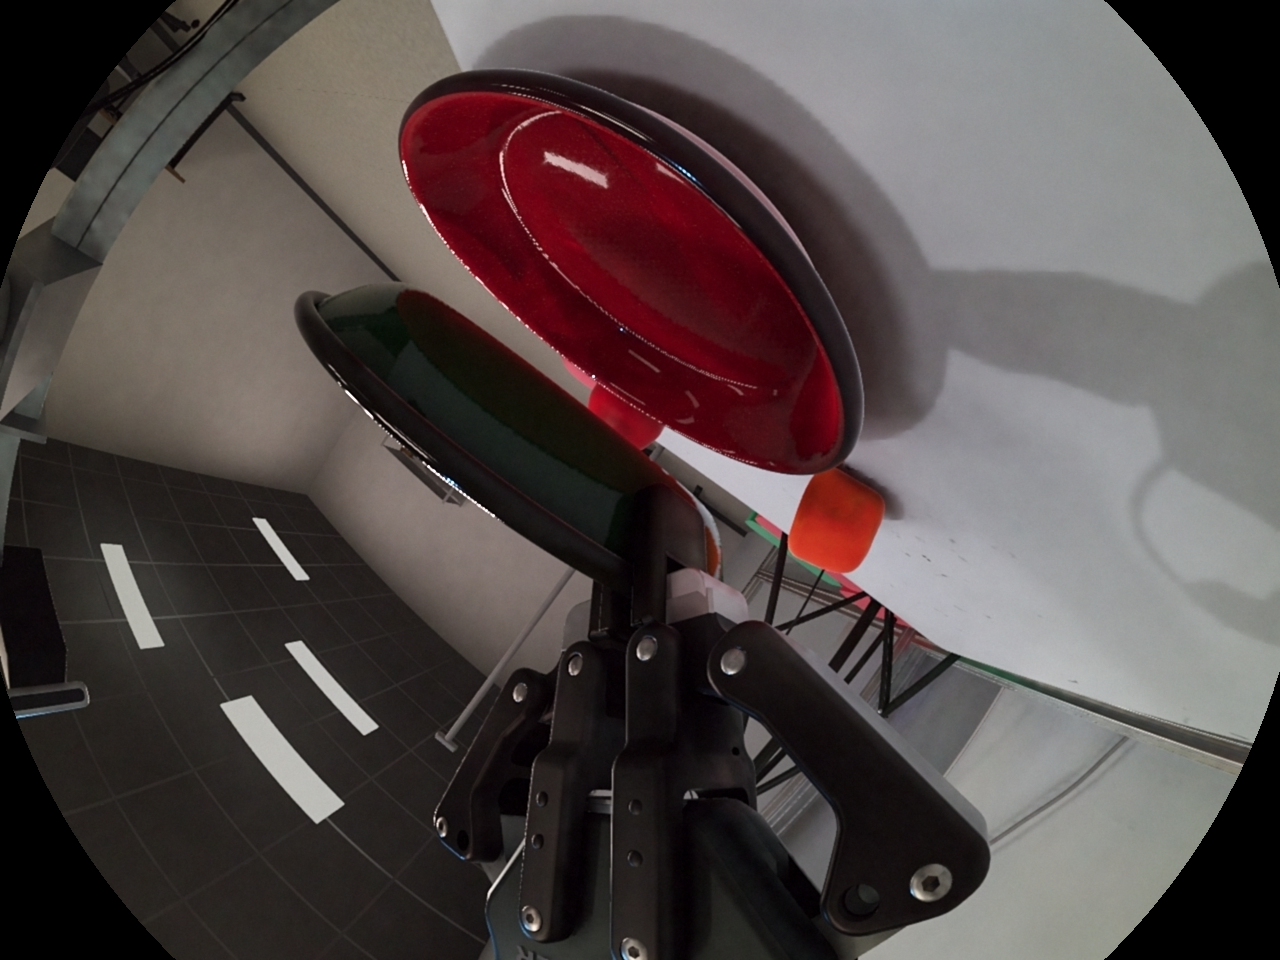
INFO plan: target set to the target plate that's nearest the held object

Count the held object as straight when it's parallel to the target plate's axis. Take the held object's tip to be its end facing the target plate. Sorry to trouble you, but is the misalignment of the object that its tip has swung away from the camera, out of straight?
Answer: No
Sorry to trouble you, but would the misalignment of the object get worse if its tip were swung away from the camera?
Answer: No
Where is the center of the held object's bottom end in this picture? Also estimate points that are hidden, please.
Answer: (561, 397)
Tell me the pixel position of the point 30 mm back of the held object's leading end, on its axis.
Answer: (519, 452)
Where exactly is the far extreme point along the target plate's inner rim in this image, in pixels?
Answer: (568, 356)
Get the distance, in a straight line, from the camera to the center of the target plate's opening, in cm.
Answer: 21.4 cm
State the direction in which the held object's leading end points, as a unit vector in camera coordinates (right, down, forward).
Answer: [0.61, -0.79, -0.01]
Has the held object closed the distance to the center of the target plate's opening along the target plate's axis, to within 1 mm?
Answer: no
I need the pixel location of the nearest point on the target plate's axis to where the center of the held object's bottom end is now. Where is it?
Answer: (542, 383)
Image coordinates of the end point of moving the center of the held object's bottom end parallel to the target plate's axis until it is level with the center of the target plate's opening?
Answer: (616, 328)
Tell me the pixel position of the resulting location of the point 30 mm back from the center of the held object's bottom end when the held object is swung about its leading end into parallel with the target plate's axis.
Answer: (519, 452)
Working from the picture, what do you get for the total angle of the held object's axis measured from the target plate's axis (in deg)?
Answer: 5 degrees
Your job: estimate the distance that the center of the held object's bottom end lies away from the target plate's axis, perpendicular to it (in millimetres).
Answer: 10 mm
